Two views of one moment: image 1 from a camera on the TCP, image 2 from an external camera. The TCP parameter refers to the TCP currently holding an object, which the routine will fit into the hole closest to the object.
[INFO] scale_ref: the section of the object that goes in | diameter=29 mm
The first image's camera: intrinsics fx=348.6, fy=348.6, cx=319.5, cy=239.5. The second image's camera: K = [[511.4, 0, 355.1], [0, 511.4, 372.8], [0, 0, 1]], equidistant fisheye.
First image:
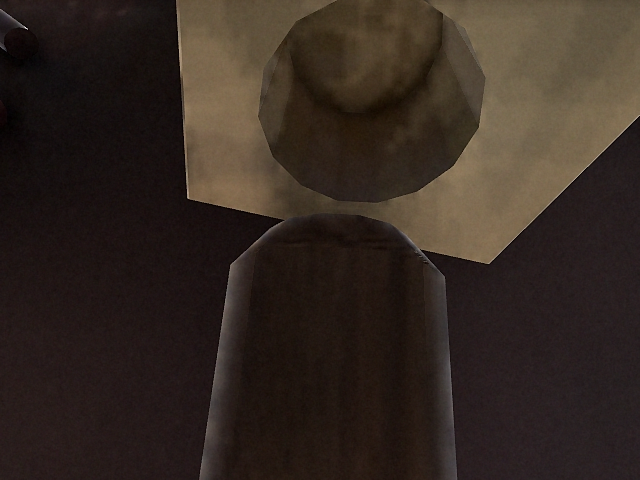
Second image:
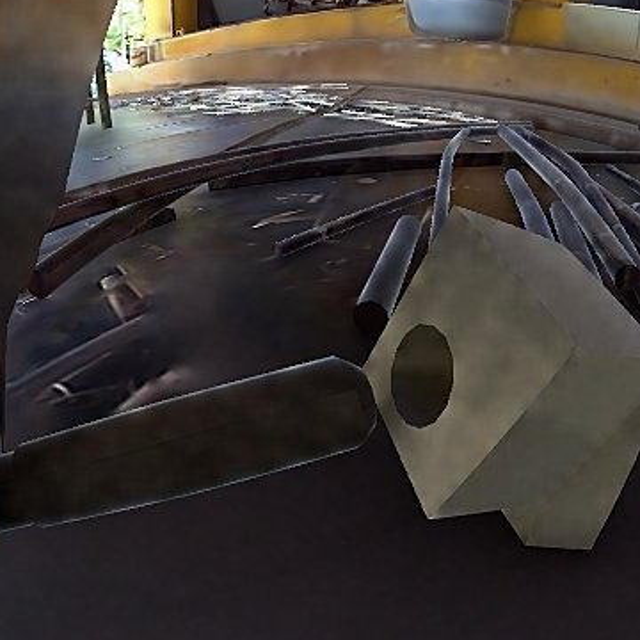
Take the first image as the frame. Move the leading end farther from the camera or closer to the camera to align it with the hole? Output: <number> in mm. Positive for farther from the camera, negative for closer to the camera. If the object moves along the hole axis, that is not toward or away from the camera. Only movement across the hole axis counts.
-10.8

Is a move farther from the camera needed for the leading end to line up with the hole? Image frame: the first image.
no

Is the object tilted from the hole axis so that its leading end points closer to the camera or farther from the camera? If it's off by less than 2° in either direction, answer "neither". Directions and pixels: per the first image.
closer

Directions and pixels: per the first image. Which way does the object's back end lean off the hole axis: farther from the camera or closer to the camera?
farther

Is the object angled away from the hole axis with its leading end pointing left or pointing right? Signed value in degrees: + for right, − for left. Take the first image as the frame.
1

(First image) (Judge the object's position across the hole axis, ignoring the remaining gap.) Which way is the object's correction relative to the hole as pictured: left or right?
Right

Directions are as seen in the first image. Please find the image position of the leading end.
(336, 242)

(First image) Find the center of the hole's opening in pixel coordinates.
(367, 121)

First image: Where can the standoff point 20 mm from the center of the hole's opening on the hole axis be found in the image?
(372, 216)

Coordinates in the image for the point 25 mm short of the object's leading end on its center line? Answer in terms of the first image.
(328, 438)

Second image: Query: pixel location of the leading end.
(363, 397)

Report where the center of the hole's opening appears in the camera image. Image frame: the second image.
(419, 375)

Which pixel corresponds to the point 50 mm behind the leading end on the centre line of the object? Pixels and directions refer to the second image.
(203, 440)

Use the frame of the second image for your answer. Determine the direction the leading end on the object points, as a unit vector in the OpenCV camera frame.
[0.92, -0.24, 0.31]

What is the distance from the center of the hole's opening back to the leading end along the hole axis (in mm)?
14.4 mm

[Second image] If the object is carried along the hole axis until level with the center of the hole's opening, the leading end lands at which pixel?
(402, 399)

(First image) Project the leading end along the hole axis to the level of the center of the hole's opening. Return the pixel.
(339, 179)

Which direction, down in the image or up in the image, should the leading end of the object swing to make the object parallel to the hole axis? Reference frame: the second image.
down

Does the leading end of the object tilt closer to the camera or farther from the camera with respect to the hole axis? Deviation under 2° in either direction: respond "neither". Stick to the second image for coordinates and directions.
closer
